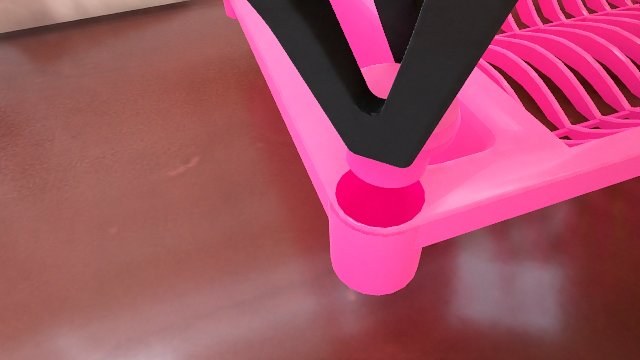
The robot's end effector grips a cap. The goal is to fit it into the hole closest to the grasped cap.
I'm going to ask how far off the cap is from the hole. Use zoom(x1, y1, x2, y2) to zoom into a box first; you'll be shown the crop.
zoom(300, 100, 470, 270)
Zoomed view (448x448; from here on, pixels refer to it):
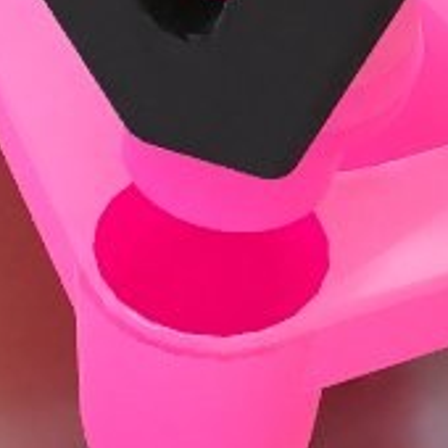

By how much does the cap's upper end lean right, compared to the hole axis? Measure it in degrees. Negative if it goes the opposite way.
5

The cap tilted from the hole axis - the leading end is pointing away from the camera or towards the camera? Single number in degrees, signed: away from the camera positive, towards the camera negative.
3

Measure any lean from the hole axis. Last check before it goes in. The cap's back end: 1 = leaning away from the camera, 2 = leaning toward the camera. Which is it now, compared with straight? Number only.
2

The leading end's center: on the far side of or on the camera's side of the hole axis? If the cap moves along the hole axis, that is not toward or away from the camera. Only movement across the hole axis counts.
far side

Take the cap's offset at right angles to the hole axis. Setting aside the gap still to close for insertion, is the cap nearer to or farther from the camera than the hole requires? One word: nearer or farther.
farther

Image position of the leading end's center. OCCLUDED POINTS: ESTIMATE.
(227, 148)

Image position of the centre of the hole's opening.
(210, 244)

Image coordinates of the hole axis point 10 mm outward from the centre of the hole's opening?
(216, 174)

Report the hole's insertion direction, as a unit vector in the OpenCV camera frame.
[0.04, 0.69, 0.72]

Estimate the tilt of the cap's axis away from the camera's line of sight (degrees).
45

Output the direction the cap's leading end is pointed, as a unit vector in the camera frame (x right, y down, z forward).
[-0.03, 0.65, 0.76]

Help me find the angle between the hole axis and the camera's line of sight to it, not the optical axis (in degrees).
42

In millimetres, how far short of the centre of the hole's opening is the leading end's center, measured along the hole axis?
7 mm

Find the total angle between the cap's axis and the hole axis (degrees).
6

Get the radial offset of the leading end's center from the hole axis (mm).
7
